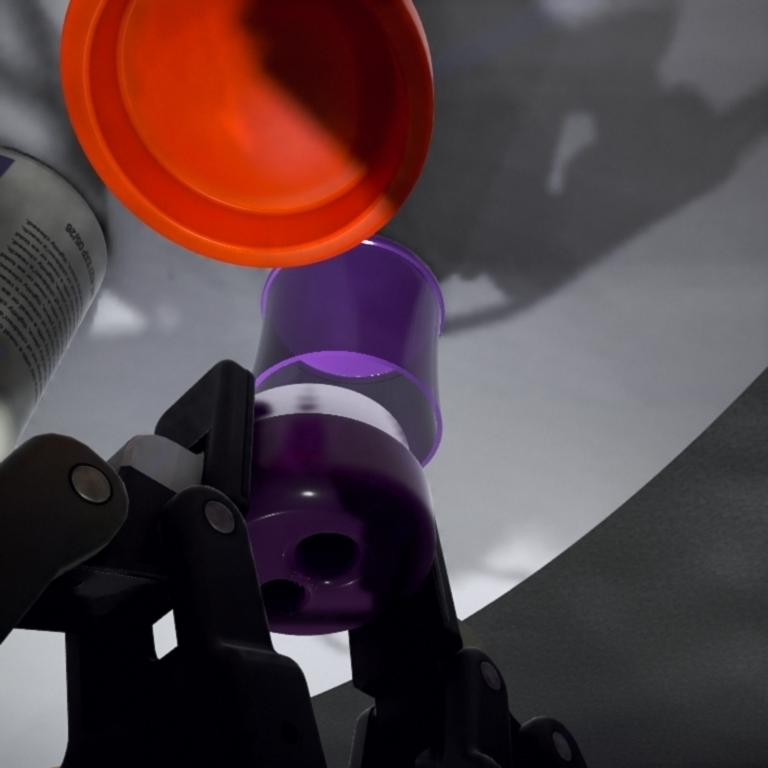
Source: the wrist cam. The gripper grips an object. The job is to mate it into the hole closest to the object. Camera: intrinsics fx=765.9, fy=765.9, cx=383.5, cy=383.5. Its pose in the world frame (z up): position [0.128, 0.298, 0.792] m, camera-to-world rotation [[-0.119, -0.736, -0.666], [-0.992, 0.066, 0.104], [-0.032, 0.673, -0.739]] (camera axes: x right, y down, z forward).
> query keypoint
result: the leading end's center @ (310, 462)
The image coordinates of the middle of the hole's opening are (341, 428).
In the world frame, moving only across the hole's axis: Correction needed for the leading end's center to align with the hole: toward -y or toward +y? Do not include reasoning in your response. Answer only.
-y
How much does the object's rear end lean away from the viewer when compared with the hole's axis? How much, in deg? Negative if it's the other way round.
-5
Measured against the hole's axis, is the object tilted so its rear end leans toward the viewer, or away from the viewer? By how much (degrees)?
toward, 5°
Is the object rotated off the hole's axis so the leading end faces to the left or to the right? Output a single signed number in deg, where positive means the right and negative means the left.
-5
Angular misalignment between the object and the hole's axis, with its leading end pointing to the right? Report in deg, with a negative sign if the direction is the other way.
-5
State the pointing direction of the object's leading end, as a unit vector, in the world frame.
[-0.07, 0.10, -0.99]
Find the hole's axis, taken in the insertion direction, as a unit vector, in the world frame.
[0.00, 0.00, -1.00]
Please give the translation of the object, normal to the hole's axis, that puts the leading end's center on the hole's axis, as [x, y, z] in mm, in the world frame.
[-3.8, -4.7, 0.0]
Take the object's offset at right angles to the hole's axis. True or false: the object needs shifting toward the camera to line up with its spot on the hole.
False
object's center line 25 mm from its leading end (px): (308, 561)
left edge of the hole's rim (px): (245, 417)
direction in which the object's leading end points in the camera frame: [-0.06, -0.61, 0.79]
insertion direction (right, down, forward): [0.03, -0.67, 0.74]
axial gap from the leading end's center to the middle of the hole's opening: 12.7 mm
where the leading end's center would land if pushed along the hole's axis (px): (316, 417)
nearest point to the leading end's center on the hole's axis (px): (336, 473)
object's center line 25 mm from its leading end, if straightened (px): (295, 568)
